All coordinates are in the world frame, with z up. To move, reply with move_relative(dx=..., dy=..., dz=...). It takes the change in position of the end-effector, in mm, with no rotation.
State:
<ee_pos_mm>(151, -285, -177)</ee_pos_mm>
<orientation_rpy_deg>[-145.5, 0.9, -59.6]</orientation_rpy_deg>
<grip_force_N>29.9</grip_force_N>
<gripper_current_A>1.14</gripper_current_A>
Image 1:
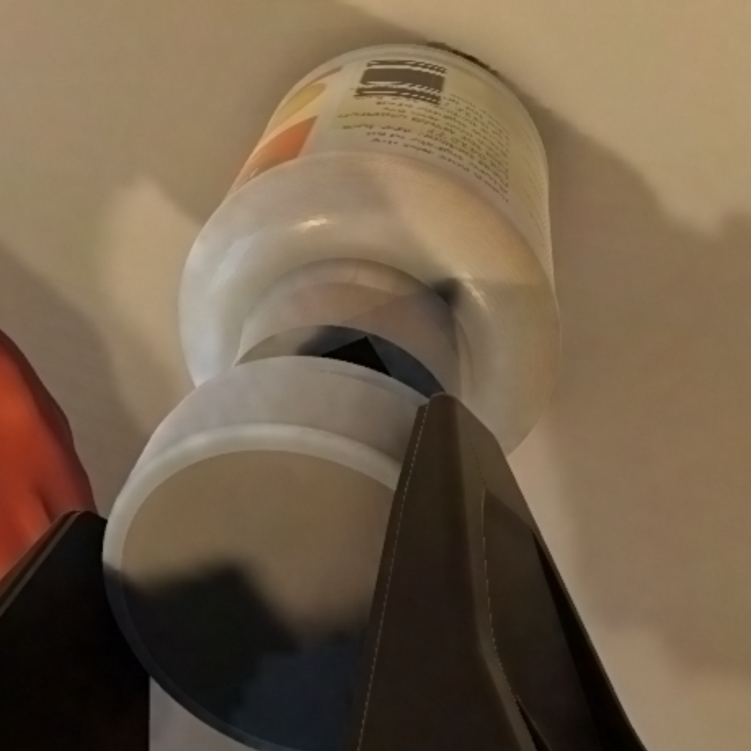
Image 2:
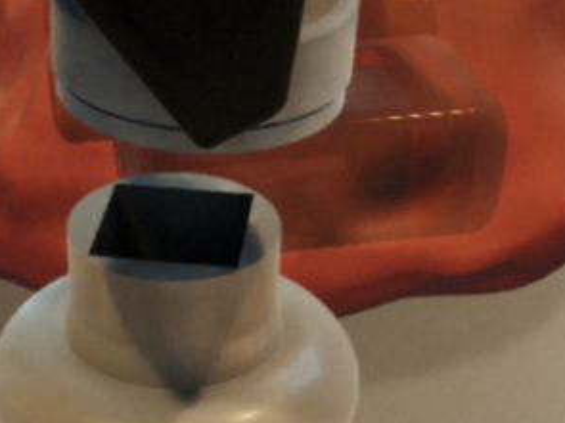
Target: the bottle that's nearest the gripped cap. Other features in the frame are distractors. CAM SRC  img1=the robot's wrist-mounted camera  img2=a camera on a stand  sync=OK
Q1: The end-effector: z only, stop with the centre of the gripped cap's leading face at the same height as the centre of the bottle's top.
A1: move_relative(dx=0, dy=0, dz=-24)

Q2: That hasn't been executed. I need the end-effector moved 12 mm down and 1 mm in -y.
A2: move_relative(dx=0, dy=-1, dz=-12)

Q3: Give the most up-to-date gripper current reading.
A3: 1.14 A
